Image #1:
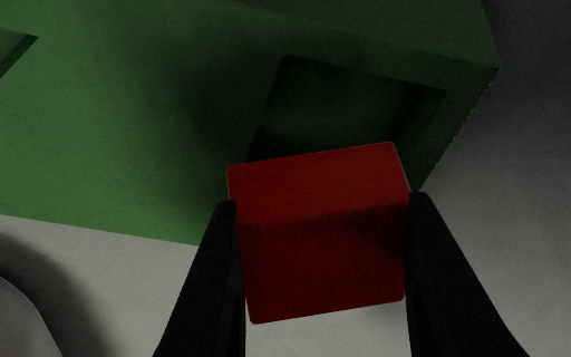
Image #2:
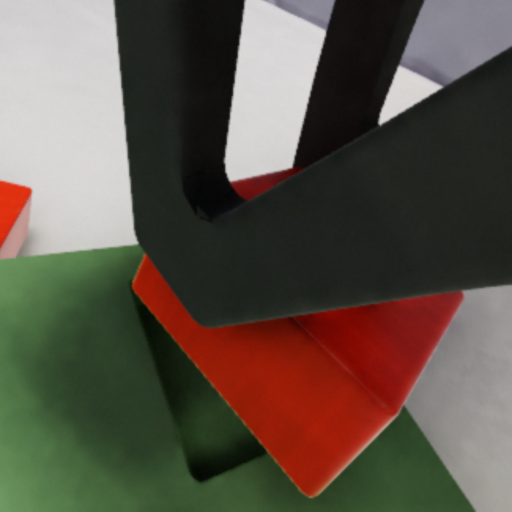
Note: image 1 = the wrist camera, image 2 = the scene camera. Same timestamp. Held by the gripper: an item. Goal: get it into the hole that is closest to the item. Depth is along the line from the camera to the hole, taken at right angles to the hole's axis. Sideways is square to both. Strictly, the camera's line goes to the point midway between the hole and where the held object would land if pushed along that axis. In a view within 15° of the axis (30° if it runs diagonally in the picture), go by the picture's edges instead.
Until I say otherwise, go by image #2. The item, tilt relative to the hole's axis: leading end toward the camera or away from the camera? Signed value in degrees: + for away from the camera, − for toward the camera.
-8

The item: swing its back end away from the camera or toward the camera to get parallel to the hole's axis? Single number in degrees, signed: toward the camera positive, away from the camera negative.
+8

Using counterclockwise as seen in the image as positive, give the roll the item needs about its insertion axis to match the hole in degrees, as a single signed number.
-20

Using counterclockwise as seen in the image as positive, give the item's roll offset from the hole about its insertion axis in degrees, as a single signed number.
20

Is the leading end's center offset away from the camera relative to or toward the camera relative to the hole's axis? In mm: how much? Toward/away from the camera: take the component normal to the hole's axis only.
Toward, 7 mm

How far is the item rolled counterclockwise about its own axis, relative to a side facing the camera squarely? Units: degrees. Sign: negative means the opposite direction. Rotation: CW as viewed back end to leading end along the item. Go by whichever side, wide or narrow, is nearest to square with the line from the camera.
-12
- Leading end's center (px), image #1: [312, 206]
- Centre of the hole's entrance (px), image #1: [339, 133]
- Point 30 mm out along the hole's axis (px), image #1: [349, 250]
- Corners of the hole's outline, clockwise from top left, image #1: [283, 52], [450, 90], [383, 198], [241, 171]
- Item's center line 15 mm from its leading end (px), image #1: [326, 267]
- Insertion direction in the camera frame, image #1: [-0.01, -0.75, 0.66]
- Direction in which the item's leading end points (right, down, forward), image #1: [-0.15, -0.72, 0.68]
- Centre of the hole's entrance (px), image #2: [246, 341]
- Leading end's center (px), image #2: [278, 327]
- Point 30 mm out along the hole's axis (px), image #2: [320, 220]
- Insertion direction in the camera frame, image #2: [-0.34, 0.77, 0.54]
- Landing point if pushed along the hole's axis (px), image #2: [242, 382]
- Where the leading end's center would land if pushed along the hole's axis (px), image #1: [310, 150]
